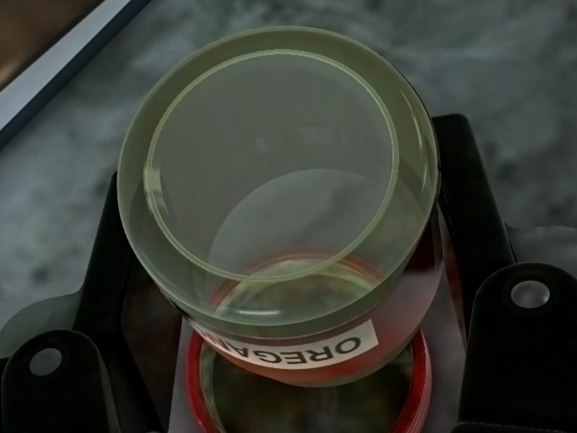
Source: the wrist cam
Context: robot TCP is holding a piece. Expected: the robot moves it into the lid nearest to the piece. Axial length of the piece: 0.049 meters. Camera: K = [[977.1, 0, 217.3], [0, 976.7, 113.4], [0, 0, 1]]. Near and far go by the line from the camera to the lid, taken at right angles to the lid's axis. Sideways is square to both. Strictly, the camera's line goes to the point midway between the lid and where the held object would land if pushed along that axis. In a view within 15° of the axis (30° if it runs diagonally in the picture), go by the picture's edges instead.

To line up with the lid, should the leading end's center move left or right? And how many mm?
left, 10.1 mm
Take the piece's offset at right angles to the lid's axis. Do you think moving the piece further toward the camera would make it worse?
No
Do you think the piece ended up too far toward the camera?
No
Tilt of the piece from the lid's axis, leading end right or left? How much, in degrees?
left, 1°
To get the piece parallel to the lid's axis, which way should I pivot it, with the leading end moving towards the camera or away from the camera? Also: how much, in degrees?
towards, 1°
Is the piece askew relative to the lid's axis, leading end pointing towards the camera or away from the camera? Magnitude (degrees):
away, 1°
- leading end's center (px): (316, 272)
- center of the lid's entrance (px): (302, 359)
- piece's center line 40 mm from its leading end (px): (277, 183)
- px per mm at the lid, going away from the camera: 5.5
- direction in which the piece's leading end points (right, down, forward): [0.22, 0.46, 0.86]
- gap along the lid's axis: 9.9 mm
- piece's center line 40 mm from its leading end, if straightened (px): (270, 181)
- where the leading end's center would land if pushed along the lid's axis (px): (325, 289)
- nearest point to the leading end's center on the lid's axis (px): (291, 345)
